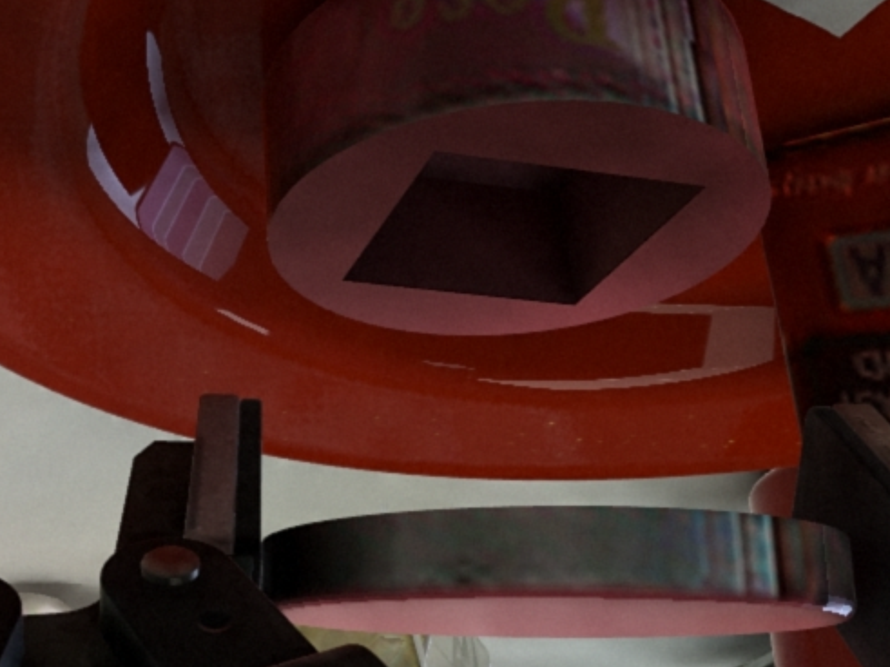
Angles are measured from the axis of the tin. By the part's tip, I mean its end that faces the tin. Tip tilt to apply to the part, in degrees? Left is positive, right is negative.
+3°
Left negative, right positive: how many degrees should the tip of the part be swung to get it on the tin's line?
-3°
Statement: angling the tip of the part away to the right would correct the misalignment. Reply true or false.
false
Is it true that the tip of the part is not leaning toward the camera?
No
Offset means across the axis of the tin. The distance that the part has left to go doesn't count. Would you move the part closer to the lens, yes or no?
No
